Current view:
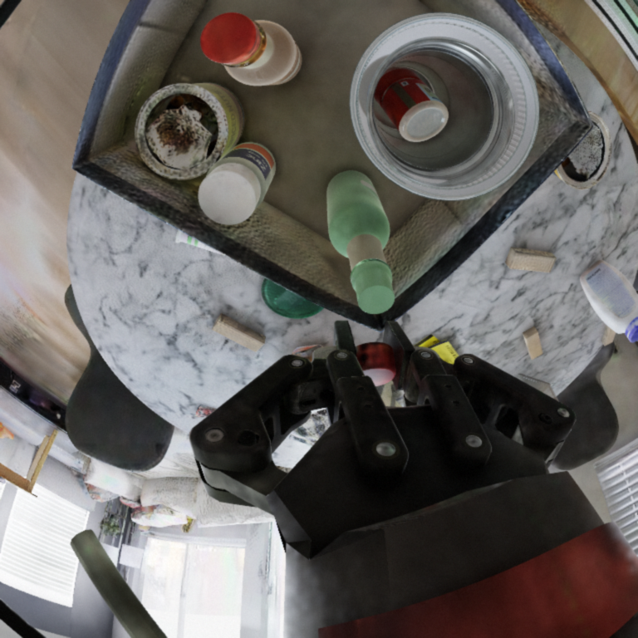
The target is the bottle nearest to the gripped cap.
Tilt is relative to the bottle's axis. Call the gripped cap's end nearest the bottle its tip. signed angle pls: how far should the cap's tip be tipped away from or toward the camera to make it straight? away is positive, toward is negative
+10.7°

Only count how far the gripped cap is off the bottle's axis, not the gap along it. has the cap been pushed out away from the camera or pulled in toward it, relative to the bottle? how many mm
pushed out away from the camera, 3.8 mm

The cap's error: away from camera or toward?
Away from the camera.

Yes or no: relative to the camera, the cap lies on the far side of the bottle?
Yes

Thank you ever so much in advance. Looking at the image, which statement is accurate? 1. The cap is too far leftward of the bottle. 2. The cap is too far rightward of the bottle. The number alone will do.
1

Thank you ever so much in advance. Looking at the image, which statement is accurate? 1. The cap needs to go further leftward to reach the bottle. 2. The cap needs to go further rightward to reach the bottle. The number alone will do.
2

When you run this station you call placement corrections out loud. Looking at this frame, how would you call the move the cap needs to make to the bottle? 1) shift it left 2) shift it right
2
